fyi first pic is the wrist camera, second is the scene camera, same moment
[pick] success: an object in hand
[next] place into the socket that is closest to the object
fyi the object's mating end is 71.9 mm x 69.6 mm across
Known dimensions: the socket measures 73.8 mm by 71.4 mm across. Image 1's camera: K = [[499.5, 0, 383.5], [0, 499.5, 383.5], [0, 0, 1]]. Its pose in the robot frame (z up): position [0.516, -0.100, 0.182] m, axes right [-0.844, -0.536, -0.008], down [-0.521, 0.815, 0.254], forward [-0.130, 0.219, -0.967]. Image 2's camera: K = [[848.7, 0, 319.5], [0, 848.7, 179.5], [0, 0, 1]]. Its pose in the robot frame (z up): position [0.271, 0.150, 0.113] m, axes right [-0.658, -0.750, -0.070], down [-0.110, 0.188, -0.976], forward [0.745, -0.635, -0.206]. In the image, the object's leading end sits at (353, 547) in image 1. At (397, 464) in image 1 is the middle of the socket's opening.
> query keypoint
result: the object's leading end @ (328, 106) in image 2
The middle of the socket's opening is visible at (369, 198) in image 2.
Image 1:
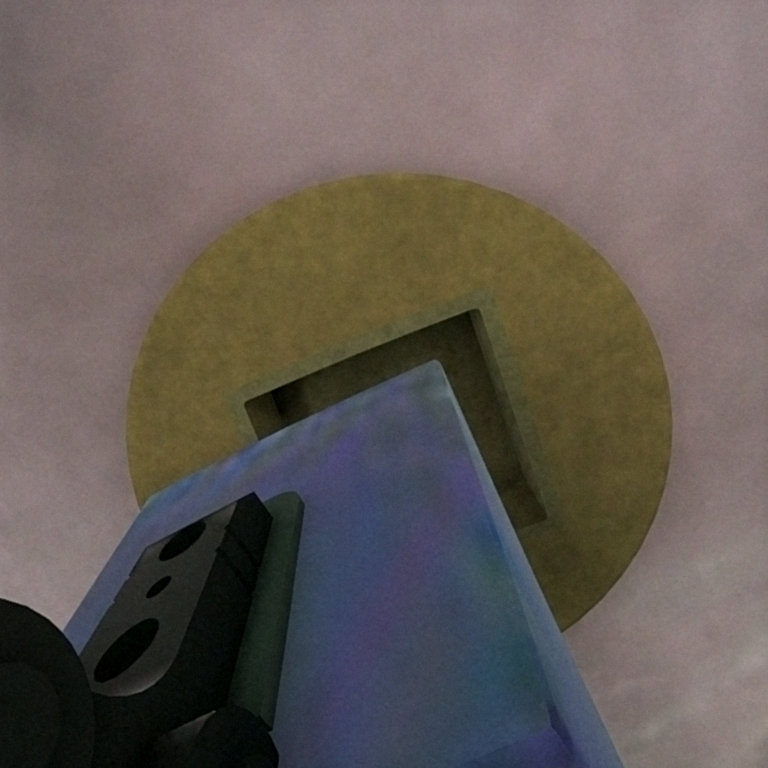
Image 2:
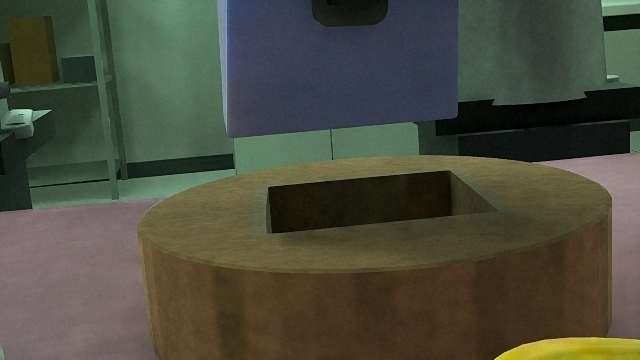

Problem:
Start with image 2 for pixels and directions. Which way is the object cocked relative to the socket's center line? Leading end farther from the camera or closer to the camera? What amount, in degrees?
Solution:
farther, 5°
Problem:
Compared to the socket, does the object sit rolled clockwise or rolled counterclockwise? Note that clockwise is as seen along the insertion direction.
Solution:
counterclockwise
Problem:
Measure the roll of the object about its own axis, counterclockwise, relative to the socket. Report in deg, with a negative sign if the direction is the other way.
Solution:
4
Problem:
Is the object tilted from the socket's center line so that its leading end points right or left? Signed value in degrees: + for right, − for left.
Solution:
-2
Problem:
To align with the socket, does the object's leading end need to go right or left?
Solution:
right
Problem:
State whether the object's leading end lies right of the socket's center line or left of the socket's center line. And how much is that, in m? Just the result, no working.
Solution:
left, 0.0122 m
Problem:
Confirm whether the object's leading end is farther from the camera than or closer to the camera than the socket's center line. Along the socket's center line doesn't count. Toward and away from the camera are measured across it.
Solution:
closer
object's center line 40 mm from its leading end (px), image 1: (349, 708)
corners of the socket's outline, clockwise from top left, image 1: (233, 398), (478, 306), (551, 525), (328, 597)
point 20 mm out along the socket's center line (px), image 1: (399, 496)
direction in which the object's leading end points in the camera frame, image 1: [-0.04, -0.33, 0.94]
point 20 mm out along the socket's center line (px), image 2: (366, 142)
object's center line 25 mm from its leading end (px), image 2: (325, 32)
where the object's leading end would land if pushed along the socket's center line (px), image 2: (334, 202)
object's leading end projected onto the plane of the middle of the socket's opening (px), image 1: (360, 483)
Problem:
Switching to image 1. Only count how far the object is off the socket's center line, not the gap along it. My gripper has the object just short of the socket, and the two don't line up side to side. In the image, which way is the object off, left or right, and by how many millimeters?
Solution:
Left, 10.8 mm
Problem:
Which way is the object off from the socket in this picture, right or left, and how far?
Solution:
Left, 10.8 mm
